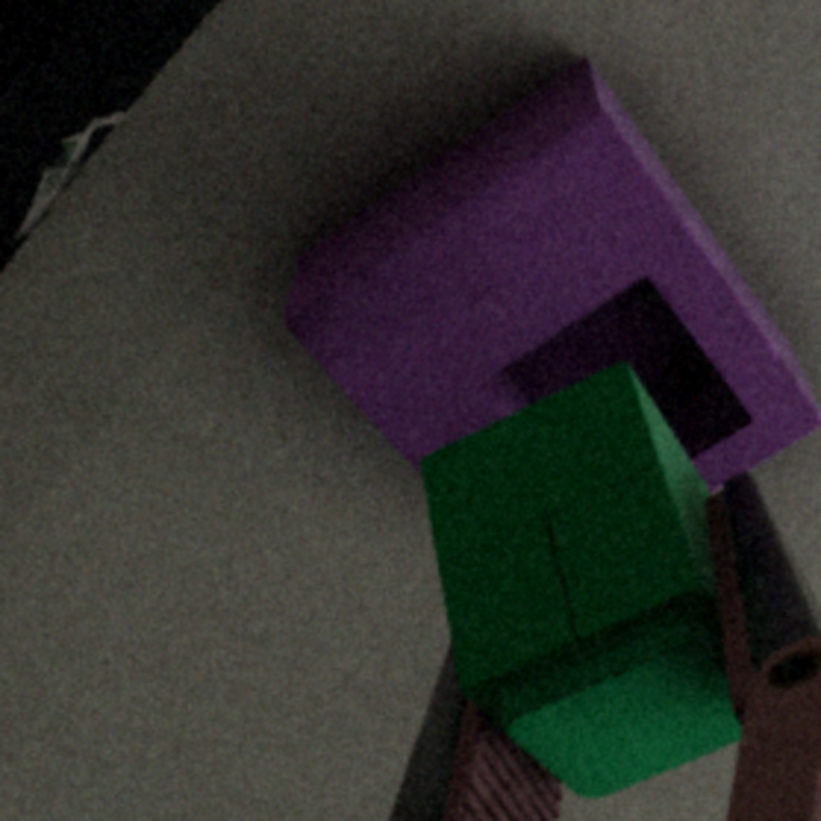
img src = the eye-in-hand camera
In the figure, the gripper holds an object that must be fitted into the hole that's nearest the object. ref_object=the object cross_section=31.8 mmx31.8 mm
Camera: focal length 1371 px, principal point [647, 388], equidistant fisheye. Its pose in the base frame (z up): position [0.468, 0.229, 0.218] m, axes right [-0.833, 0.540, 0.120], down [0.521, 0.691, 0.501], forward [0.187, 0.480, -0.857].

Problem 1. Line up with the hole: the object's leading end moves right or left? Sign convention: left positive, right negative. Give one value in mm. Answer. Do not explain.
-9.0
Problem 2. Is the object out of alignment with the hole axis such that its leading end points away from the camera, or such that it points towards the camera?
Towards
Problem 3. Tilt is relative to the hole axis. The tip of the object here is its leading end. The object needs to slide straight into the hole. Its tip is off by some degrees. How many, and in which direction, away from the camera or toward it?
15 degrees, toward the camera.
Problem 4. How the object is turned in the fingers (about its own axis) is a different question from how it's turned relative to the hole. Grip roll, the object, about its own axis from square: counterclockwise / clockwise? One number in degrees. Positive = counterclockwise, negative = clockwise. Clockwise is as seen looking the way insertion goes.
-1
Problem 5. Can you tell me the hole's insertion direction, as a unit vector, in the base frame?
[0.00, 0.00, -1.00]
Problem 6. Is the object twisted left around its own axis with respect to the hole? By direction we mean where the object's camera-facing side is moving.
No
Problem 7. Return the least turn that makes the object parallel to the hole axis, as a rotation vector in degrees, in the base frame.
[16, -2, 0]
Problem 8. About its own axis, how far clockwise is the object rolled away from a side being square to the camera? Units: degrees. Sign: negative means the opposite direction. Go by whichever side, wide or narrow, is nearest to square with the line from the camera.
-15
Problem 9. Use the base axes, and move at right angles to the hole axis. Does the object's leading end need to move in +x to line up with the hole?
No
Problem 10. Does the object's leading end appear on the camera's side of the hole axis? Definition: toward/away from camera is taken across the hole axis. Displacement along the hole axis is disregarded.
Yes
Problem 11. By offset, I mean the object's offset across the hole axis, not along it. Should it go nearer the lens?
No
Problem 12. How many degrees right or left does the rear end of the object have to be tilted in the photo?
5° left.
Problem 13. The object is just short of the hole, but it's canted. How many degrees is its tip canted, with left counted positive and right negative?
+5°
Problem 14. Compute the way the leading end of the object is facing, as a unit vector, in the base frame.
[-0.03, -0.27, -0.96]
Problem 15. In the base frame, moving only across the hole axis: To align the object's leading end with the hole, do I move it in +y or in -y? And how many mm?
+y, 11.2 mm
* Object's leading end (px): [568, 473]
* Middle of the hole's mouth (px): [616, 404]
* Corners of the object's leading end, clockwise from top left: [417, 458], [625, 358], [707, 486], [520, 572]
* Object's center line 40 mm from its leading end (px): [633, 707]
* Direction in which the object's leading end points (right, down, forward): [-0.24, -0.69, 0.69]
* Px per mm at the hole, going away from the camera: 5.2
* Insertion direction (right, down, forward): [-0.12, -0.50, 0.86]
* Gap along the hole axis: 29.8 mm
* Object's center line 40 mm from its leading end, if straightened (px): [593, 659]
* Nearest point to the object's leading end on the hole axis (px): [637, 508]
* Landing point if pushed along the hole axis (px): [555, 370]
